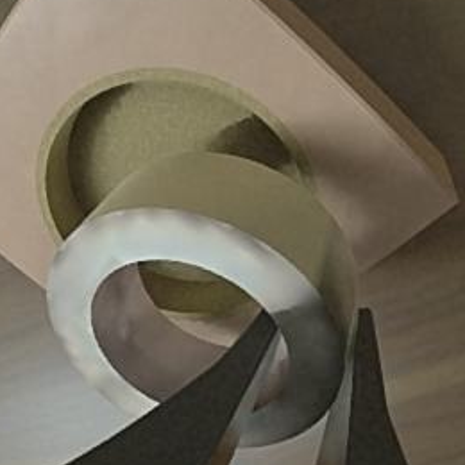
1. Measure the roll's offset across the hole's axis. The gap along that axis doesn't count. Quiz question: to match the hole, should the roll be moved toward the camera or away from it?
Toward it
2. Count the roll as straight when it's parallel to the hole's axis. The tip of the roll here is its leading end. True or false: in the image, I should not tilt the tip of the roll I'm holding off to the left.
False
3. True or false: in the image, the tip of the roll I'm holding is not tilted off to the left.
True
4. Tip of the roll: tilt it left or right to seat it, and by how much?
Left by 8°
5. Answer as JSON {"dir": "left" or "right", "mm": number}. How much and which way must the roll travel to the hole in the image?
{"dir": "left", "mm": 18.6}
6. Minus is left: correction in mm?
-18.6 mm
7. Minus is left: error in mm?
18.6 mm
